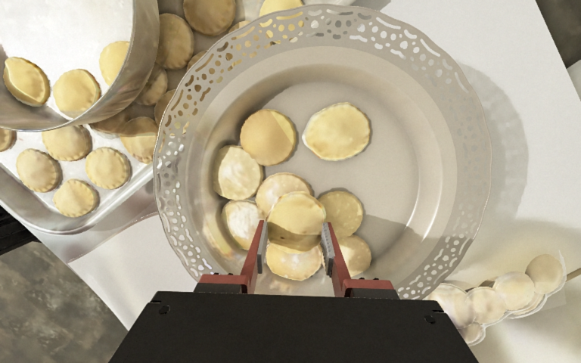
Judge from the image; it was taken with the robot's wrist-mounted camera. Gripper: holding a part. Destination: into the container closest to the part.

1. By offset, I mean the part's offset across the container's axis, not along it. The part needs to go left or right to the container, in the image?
Right
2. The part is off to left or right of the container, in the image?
Left
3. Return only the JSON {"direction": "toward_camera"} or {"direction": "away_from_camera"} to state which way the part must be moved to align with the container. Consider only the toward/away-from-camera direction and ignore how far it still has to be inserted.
{"direction": "toward_camera"}
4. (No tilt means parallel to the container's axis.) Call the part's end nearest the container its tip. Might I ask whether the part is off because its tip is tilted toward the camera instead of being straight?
Yes
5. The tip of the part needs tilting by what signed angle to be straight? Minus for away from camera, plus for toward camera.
-6°
